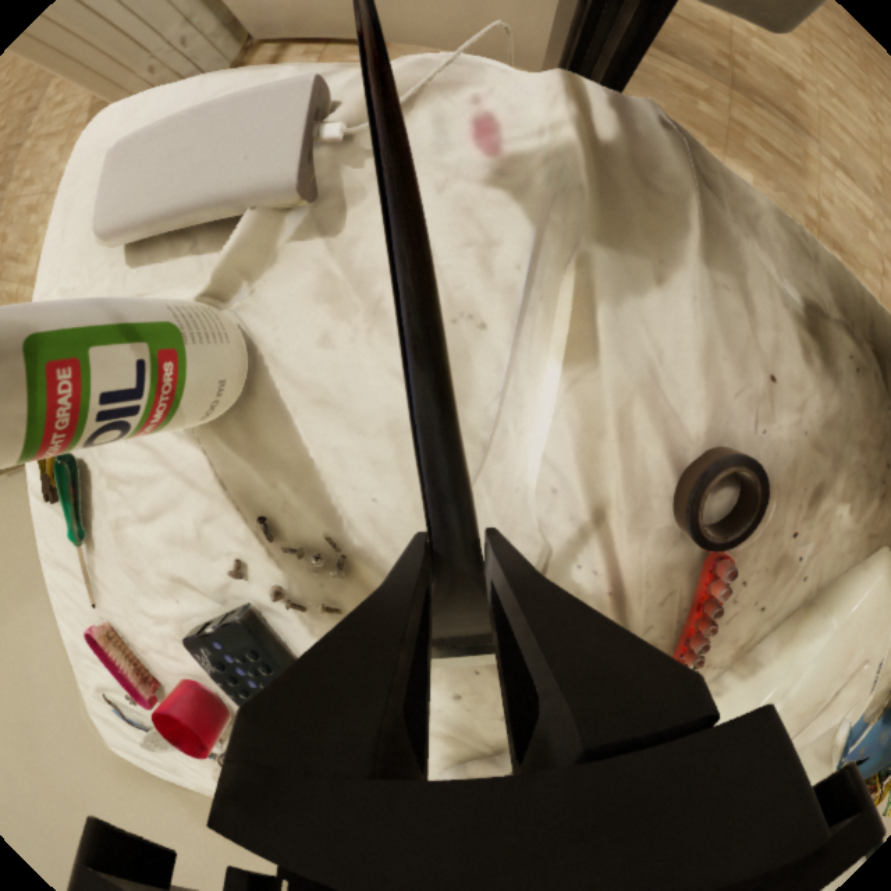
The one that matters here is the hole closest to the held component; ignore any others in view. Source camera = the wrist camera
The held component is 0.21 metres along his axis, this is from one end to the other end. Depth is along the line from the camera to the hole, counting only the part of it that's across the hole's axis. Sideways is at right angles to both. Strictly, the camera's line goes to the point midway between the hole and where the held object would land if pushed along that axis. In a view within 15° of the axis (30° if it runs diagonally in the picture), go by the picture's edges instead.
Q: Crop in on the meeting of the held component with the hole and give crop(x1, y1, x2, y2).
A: crop(300, 440, 590, 730)
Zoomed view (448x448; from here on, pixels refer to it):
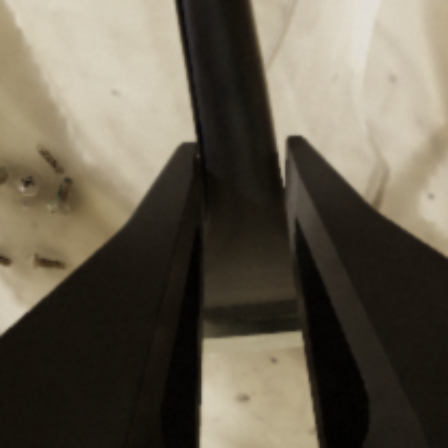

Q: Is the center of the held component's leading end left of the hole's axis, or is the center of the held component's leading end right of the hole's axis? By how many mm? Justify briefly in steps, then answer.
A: Leading end at (267, 314), hole at (278, 312)
Gap along the axis ≈ 1.5 mm
Pushed straight in, it lands at (268, 315)
Its miss has a component of 10.2 px left
Scale that way ≈ 3.26 px/mm
Offset = 10.2 / 3.26 = 3.1 mm
Answer: Left, 3.1 mm

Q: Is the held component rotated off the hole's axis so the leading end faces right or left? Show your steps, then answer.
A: Leading end at (267, 314)
50 mm back along its center line: (257, 258)
If it were straight, that would be at (242, 262)
The difference has a component of 15.4 px right
At about 4.26 px/mm, that's 15.4 / 4.26 = 3.6 mm
Its tail end leans asin(3.6 / 50) = 4° that way, so its leading end points left
Answer: Left

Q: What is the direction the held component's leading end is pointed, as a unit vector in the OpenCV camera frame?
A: [0.11, 0.68, 0.72]

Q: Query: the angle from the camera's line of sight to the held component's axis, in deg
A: 16°

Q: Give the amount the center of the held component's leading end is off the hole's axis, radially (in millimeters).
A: 3.1 mm
